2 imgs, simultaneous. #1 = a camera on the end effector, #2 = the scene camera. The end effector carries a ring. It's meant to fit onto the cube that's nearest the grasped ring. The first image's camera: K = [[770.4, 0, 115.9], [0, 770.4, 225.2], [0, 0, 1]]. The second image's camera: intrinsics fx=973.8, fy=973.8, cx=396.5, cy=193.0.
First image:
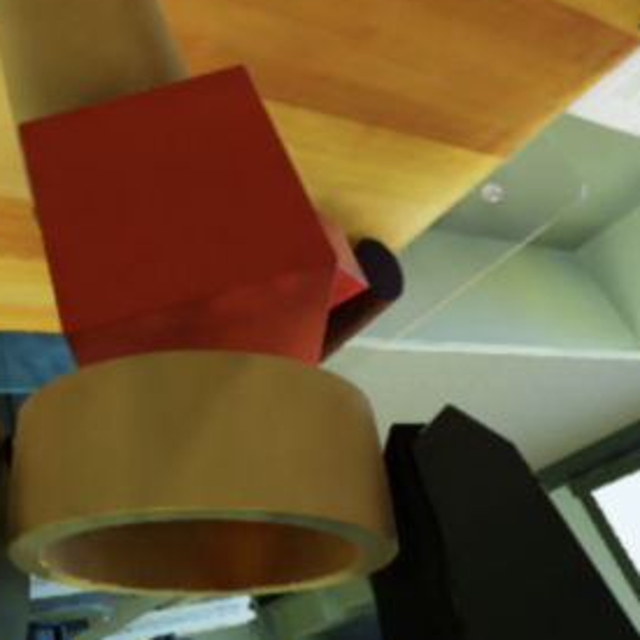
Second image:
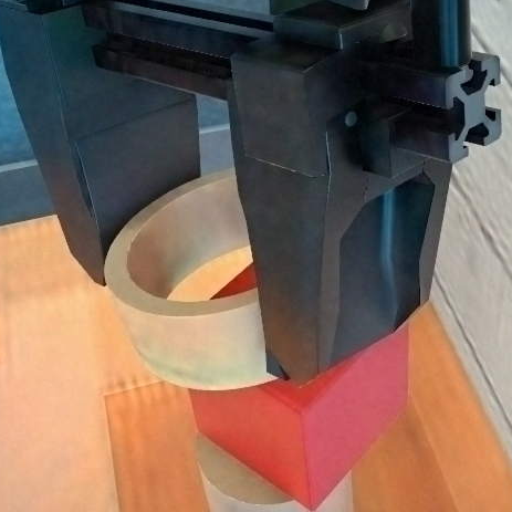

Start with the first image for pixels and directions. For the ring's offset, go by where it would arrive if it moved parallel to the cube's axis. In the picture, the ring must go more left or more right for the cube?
More right
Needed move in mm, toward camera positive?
4.8 mm
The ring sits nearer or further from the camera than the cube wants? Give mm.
Further, 4.8 mm.
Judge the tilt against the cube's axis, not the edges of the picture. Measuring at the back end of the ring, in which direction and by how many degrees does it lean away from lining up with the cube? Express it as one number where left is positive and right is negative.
+14°
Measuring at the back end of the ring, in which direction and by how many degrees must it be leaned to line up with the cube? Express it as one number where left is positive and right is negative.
-14°
